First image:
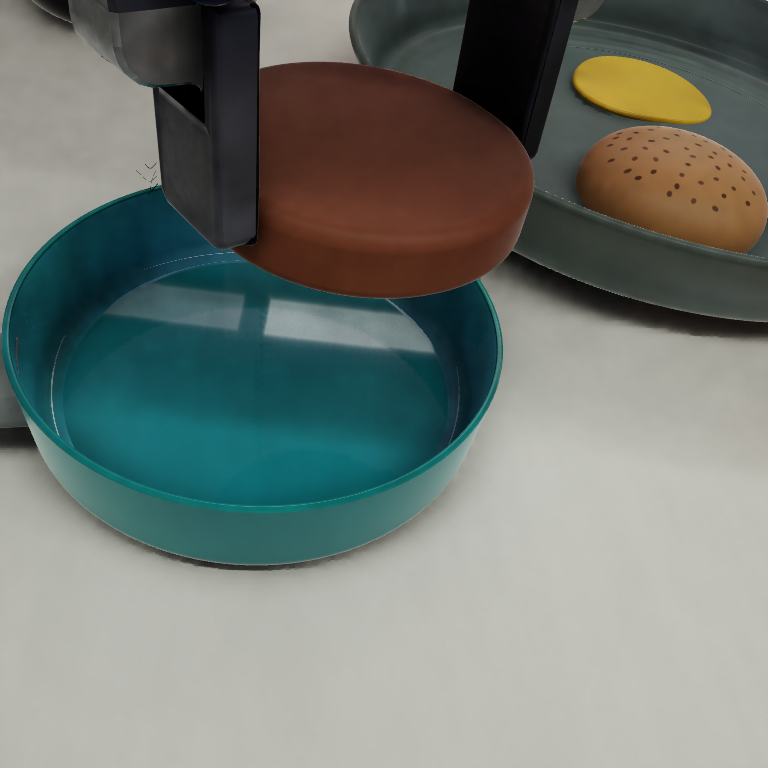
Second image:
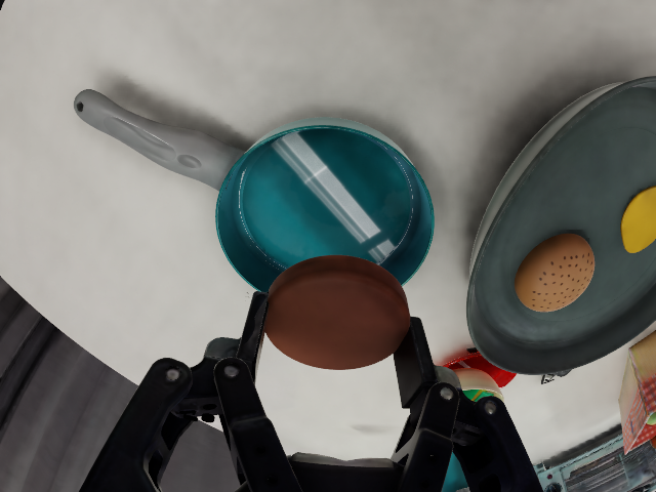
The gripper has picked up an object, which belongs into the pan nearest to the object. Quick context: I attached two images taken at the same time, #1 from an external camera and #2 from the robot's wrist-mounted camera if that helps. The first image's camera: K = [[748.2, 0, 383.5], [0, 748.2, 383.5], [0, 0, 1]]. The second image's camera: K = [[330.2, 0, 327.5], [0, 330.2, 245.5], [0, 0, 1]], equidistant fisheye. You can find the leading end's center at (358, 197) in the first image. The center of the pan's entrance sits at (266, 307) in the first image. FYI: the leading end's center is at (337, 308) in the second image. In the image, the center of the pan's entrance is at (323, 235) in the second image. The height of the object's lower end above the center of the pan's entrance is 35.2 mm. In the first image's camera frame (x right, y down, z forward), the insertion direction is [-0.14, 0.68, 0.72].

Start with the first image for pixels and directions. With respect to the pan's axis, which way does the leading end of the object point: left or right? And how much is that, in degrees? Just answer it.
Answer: 0°
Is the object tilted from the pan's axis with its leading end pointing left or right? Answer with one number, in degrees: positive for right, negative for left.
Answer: 0
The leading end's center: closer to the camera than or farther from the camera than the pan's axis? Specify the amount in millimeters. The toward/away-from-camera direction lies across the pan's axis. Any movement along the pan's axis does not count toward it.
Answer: 4.4 mm closer
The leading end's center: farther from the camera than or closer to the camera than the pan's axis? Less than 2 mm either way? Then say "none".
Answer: Closer
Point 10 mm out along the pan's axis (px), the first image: (267, 274)
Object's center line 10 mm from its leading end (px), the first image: (364, 152)
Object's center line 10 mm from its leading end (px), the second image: (337, 325)
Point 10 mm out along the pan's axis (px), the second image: (322, 247)
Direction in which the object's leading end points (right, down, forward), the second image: [0.04, -0.59, 0.80]
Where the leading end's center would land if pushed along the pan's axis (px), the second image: (338, 260)
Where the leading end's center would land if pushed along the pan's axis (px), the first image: (340, 327)
